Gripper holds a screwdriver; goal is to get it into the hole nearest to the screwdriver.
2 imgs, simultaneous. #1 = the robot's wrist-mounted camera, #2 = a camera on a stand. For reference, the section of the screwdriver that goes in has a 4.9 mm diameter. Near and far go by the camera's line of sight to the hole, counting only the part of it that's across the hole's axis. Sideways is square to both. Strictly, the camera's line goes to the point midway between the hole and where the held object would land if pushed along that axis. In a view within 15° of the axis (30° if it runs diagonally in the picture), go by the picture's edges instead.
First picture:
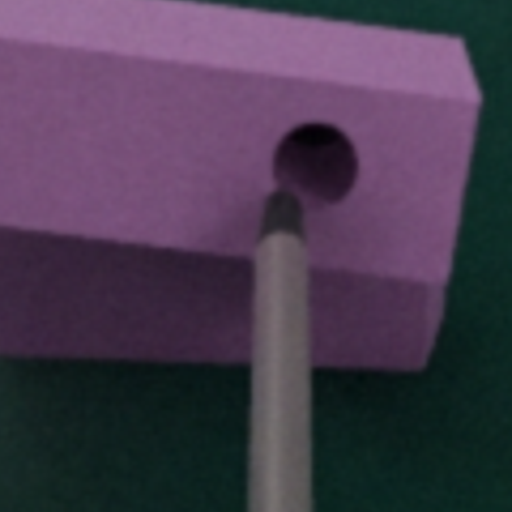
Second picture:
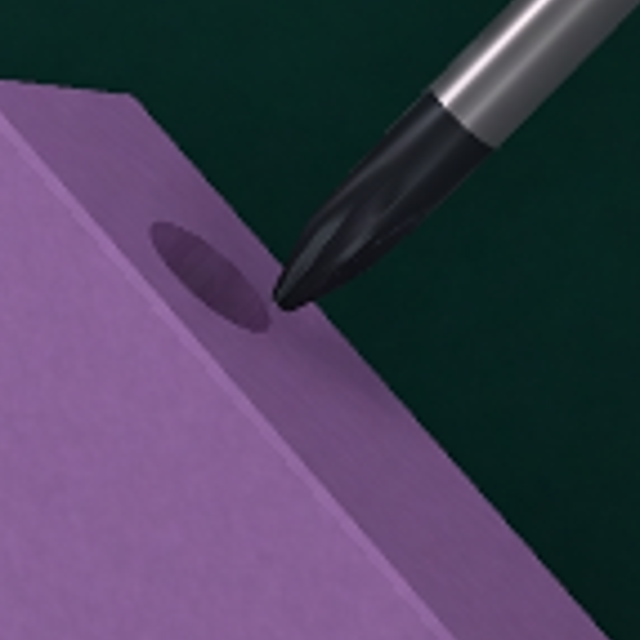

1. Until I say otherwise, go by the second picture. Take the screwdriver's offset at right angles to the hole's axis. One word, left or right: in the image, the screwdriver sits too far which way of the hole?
right
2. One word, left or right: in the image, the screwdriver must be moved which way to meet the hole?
left
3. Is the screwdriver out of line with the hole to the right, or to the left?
right
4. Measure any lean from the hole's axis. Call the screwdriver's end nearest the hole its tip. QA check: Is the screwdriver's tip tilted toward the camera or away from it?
The tip is tilted 7° toward the camera.
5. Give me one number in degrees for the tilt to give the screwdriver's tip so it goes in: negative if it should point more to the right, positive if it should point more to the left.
-2°
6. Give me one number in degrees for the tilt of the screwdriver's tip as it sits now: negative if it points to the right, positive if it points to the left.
+2°
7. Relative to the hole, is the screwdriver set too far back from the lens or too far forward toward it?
Too far back from the lens, 2 mm.
